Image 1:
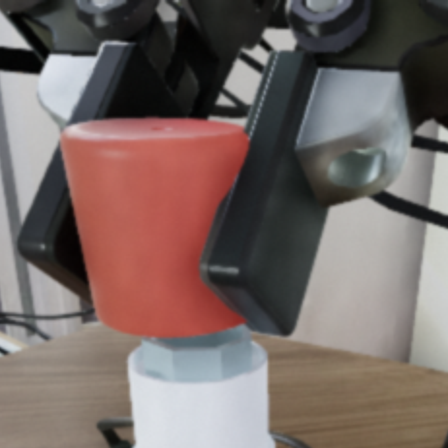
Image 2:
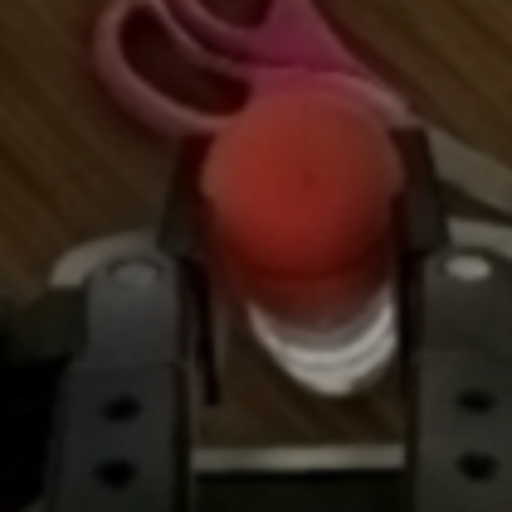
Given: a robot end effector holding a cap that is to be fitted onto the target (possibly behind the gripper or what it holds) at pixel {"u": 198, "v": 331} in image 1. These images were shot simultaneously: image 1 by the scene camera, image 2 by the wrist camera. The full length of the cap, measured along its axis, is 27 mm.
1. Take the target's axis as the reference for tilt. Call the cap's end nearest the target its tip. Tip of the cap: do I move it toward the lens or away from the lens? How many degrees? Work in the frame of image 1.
Toward the lens, 4°

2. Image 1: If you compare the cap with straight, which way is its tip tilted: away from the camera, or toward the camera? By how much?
Away from the camera, 4 degrees

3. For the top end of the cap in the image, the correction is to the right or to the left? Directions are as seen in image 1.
right

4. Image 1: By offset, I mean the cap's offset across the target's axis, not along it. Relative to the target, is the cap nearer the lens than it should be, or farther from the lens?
Nearer

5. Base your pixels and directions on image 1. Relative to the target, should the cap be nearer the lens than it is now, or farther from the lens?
Farther

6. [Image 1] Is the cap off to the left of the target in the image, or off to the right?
It's off to the left.
